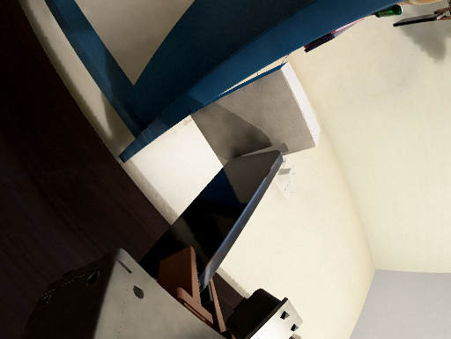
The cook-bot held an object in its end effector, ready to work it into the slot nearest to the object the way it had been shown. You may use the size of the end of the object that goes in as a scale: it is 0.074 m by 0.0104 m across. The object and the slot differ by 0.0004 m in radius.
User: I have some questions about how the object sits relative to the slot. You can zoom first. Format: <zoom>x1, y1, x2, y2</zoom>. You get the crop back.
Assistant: <zoom>160, 90, 350, 280</zoom>
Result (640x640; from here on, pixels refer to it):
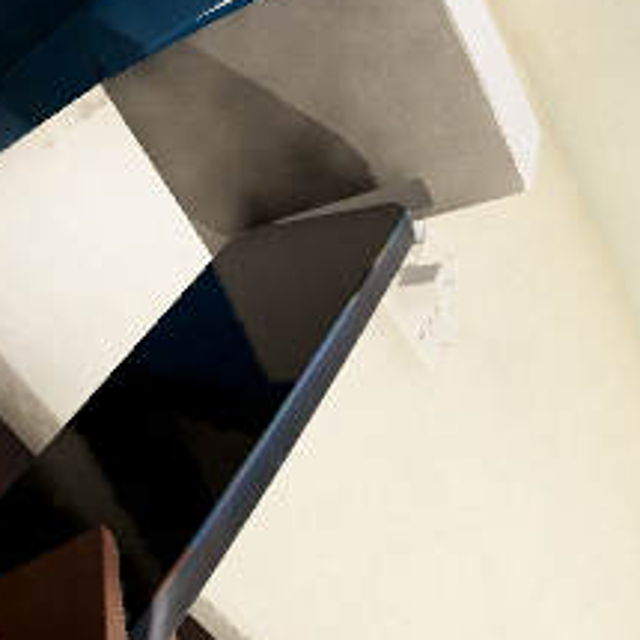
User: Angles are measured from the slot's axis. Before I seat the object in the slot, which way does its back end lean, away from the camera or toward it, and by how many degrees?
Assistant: Away from the camera, by 3 degrees.
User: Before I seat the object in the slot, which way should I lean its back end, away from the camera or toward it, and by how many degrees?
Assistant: Toward the camera, by 3 degrees.
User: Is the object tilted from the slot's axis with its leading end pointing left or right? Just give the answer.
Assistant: Right
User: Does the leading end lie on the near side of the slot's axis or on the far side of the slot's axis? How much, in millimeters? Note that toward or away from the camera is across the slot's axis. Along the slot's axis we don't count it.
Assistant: 2 mm to the far side
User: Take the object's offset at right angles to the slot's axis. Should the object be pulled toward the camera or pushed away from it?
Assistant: pulled
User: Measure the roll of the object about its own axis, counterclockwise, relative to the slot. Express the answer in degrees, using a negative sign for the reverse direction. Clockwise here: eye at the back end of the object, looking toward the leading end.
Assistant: -3
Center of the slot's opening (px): (330, 219)
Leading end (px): (325, 227)
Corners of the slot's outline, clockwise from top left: (238, 232), (421, 176), (435, 205), (253, 256)
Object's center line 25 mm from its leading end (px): (293, 269)
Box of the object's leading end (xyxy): [248, 199, 411, 251]
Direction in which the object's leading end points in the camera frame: [0.50, -0.57, 0.65]
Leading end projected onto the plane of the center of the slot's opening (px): (327, 223)
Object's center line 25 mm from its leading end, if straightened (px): (300, 270)
